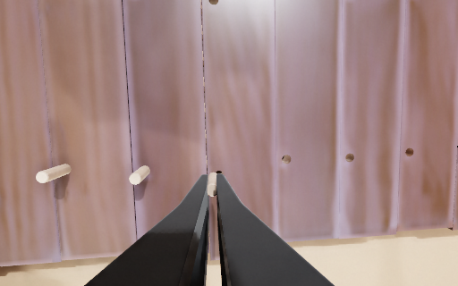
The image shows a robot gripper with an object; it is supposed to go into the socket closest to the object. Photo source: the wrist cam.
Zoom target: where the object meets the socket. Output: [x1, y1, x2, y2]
[150, 140, 250, 240]
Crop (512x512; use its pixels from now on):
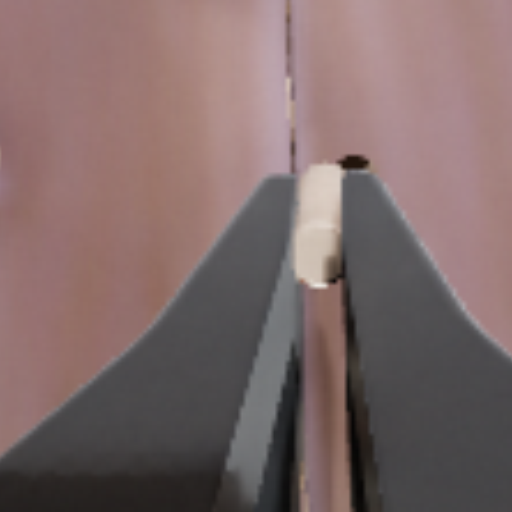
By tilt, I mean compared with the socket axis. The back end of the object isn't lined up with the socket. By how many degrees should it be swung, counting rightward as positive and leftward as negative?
+3°
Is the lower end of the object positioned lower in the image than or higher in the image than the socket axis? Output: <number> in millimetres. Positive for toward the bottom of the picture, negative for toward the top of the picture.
-0.5
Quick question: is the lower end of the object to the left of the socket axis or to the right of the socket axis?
left
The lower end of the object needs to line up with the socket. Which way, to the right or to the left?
right
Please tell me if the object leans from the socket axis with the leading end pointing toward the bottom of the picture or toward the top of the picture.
down
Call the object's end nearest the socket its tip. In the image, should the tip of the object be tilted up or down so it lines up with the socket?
up
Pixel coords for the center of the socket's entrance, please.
[354, 179]
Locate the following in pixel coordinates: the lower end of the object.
[325, 188]
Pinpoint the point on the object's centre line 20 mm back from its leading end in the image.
[321, 228]
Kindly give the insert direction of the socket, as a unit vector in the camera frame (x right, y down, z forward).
[-0.11, -0.09, 0.99]
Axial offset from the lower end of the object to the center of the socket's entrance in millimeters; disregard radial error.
Unclear when looking along the axis: about 0 to 9 mm. A side view would settle it.
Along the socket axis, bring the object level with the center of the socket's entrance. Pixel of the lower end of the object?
[322, 175]
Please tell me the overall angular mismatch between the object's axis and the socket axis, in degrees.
4
